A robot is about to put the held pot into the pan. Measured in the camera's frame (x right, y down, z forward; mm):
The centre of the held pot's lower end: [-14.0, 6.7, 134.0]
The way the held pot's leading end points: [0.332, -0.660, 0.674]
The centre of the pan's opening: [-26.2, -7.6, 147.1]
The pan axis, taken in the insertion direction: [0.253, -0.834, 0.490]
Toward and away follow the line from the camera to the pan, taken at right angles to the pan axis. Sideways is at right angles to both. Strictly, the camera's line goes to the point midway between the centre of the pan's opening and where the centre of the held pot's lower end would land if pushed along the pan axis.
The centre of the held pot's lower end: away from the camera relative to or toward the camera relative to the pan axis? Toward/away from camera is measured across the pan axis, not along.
Toward

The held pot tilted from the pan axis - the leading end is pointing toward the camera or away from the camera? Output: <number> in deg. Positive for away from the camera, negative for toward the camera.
12

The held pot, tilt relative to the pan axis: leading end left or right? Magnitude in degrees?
Right, 9°

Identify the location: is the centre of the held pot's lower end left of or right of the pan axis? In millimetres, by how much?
Right, 14.6 mm
